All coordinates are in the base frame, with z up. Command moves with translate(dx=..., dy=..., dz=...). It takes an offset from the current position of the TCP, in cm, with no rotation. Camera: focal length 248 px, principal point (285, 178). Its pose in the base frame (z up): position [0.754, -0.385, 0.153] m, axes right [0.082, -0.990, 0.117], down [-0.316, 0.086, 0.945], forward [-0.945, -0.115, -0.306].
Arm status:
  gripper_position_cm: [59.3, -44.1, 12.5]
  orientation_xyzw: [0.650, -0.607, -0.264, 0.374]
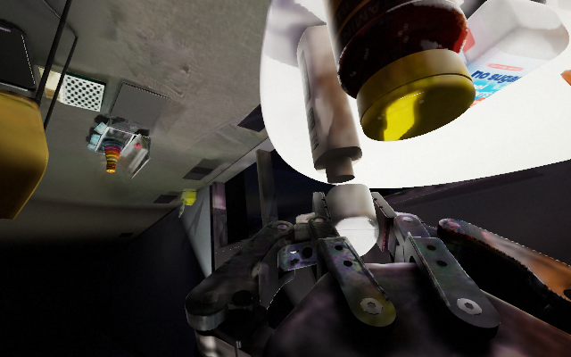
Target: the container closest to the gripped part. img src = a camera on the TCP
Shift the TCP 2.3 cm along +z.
translate(dx=0.0, dy=0.0, dz=2.3)
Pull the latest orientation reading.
[0.650, -0.607, -0.264, 0.374]
